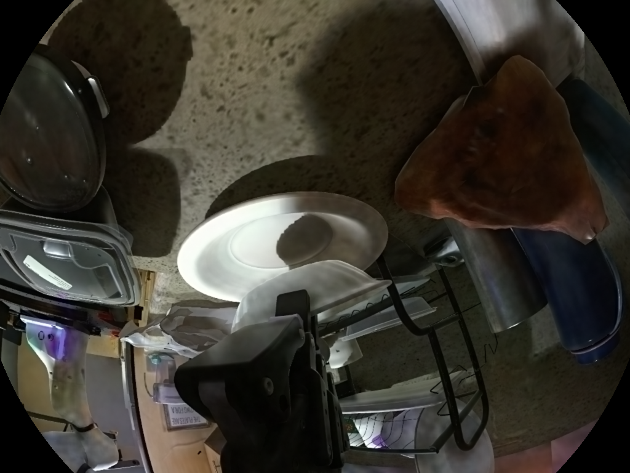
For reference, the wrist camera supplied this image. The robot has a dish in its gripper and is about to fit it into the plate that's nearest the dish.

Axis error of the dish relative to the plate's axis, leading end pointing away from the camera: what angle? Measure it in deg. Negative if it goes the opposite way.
-8
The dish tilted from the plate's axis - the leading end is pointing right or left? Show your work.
Leading end at [292, 283]
10 mm back along its center line: [295, 292]
If it were straight, that would be at [293, 292]
The difference has a component of 1.9 px right
At about 0.98 px/mm, that's 1.9 / 0.98 = 1.9 mm
Its tail end leans asin(1.9 / 10) = 11° that way, so its leading end points left
So: Left
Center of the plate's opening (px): [286, 271]
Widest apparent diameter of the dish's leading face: 104 px
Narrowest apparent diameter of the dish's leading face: 24 px
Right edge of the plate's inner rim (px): [373, 254]
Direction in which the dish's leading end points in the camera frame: [-0.39, -0.85, 0.36]
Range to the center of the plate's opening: 25.2 cm
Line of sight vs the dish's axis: 77°
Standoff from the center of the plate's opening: 16.1 mm
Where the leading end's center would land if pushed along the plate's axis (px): [289, 269]
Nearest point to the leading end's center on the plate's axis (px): [289, 285]
